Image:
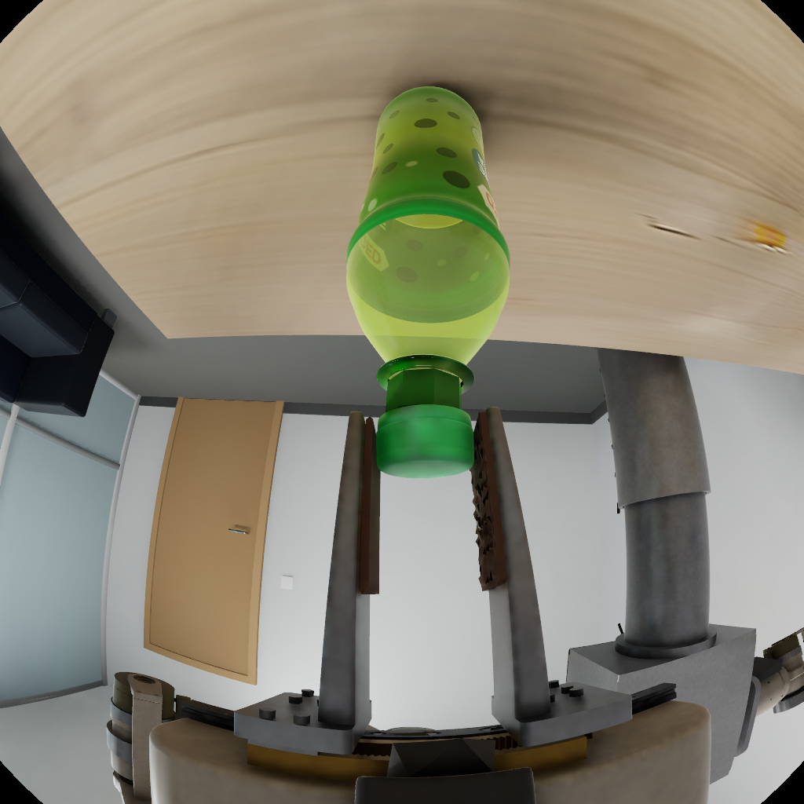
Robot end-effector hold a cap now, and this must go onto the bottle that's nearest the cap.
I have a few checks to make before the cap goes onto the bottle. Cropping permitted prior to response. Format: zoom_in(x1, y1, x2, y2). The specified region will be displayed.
zoom_in(360, 370, 520, 530)
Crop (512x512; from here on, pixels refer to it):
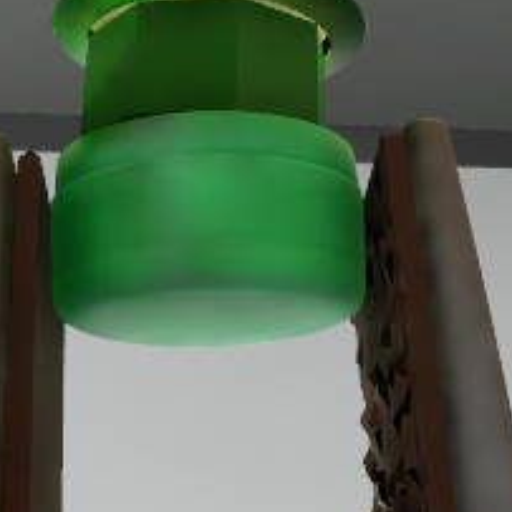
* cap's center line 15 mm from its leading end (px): (209, 317)
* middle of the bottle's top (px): (205, 156)
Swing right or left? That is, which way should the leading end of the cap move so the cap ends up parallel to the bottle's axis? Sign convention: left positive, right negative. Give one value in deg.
-4
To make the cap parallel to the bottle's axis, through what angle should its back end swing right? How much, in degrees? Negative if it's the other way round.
-4
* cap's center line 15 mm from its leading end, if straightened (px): (200, 317)
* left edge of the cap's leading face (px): (56, 171)
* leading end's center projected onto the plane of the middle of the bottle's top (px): (206, 154)
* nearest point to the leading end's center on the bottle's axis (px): (205, 169)
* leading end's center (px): (205, 167)
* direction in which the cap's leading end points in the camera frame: [-0.01, -0.92, 0.39]
